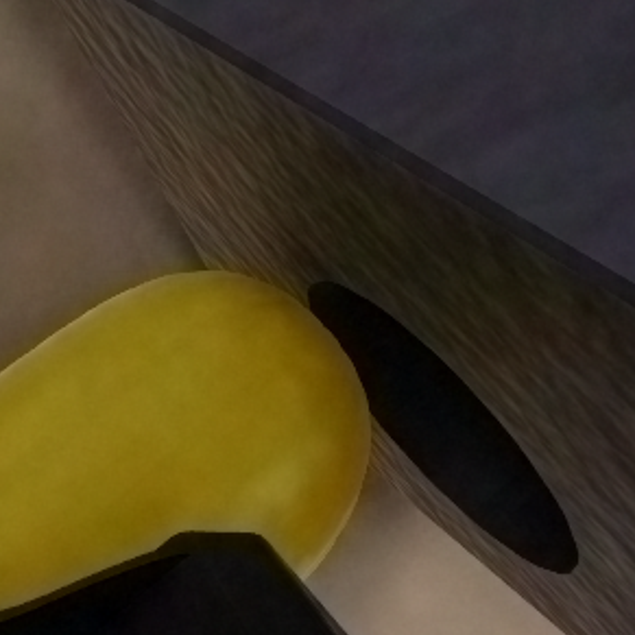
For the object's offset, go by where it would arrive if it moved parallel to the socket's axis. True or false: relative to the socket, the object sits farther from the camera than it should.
True
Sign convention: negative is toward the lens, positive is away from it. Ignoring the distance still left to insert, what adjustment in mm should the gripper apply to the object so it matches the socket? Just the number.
-3.7
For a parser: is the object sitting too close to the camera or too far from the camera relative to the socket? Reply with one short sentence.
It is too far from the camera.
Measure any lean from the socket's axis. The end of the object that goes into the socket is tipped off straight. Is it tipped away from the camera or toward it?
away
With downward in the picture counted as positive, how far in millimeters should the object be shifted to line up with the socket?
+12.1 mm
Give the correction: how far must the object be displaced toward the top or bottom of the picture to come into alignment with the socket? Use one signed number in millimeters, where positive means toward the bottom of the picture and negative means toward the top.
+12.1 mm
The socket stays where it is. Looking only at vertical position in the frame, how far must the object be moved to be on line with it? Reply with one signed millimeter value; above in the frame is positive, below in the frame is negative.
-12.1 mm
